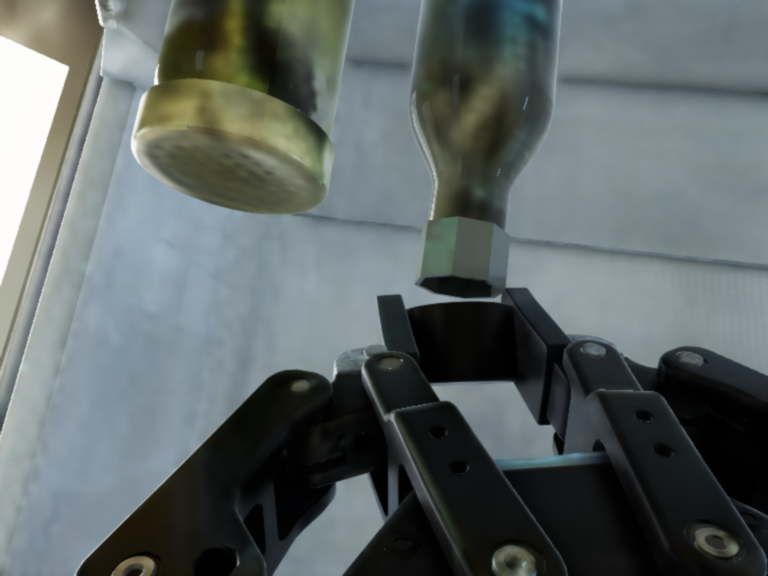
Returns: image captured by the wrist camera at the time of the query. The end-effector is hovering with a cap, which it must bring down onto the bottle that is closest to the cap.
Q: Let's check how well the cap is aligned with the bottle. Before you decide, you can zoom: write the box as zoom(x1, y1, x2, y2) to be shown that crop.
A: zoom(390, 230, 550, 390)
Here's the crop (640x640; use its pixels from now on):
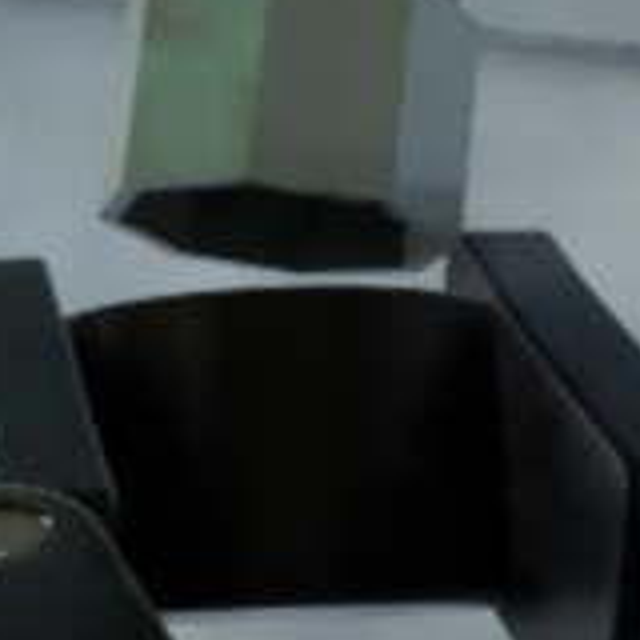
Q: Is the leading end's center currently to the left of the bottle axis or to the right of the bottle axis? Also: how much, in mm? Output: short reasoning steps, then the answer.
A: Leading end at (266, 319), bottle at (274, 232)
Gap along the axis ≈ 7.1 mm
Pushed straight on, it lands at (277, 220)
Its miss has a component of 1.5 px right
Scale that way ≈ 14.47 px/mm
Offset = 1.5 / 14.47 = 0.1 mm
So: Right, 0.1 mm
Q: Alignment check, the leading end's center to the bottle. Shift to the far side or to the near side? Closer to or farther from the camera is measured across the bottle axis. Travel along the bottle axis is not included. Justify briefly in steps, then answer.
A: Leading end at (266, 319), bottle at (274, 232)
Gap along the axis ≈ 7.1 mm
Pushed straight on, it lands at (277, 220)
Its miss has a component of 12.6 px to the near side
Scale that way ≈ 3.59 px/mm
Offset = 12.6 / 3.59 = 3.5 mm
So: Far side
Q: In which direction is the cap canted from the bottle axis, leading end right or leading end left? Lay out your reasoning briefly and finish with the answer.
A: Leading end at (266, 319)
20 mm back along its center line: (283, 616)
If it were straight, that would be at (234, 612)
The difference has a component of 49.5 px right
At about 15.17 px/mm, that's 49.5 / 15.17 = 3.3 mm
Its rear end leans asin(3.3 / 20) = 9° that way, so its leading end points left
So: Left
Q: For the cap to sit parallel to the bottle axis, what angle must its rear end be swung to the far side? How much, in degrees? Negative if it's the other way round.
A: -4
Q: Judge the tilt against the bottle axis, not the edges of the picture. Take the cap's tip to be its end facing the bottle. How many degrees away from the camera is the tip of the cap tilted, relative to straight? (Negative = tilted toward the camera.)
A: -4°
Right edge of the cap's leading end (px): (497, 308)
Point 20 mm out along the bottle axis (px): (243, 514)
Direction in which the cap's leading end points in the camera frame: [-0.04, -0.98, 0.18]
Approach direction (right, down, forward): [0.13, -0.96, 0.23]
